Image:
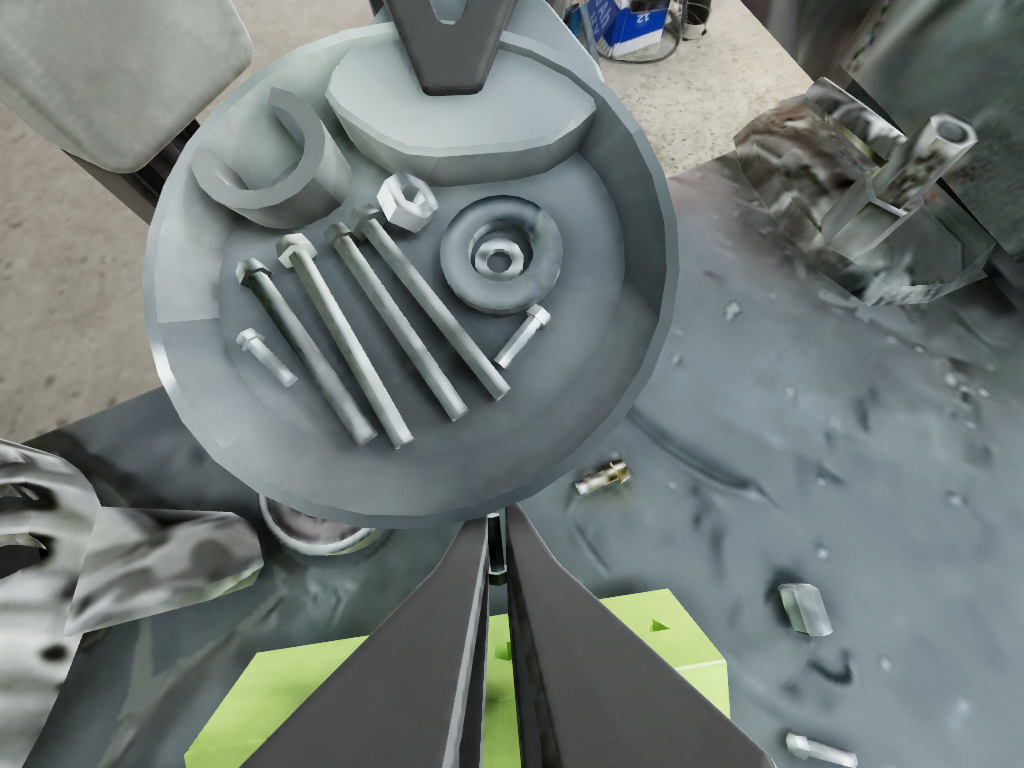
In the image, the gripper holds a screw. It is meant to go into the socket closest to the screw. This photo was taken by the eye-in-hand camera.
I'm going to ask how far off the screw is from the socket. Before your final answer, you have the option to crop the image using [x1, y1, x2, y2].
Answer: [360, 490, 610, 740]
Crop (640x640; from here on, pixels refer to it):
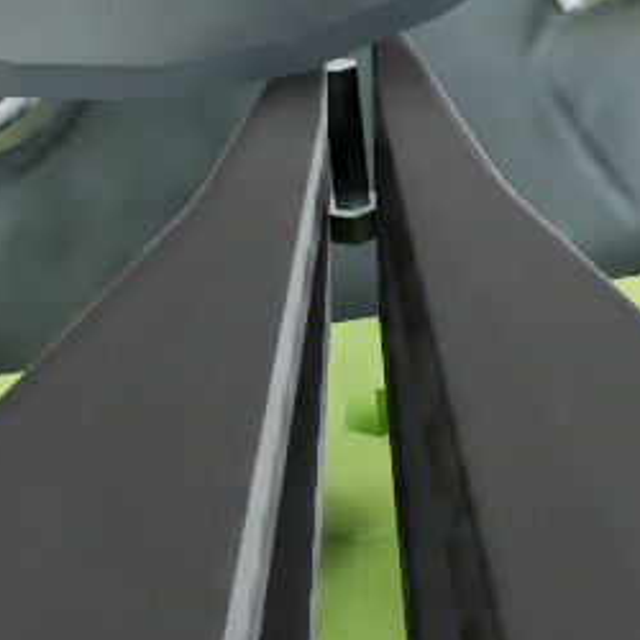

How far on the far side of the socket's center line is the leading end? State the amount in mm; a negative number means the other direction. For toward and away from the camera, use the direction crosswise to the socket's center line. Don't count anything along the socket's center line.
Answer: -0.7

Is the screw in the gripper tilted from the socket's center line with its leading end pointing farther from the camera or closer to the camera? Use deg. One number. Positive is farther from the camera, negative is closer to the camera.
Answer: -5.3

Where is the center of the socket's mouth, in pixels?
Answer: [377, 412]

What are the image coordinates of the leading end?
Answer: [355, 233]

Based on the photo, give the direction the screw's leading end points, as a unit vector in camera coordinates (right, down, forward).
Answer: [0.10, 0.99, 0.00]

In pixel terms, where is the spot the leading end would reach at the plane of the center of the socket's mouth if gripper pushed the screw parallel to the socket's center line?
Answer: [377, 417]

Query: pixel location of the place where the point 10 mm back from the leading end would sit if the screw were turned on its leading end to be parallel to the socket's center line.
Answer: [344, 135]

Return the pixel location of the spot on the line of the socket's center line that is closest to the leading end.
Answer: [356, 229]

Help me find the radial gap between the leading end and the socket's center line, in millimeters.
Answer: 0.7
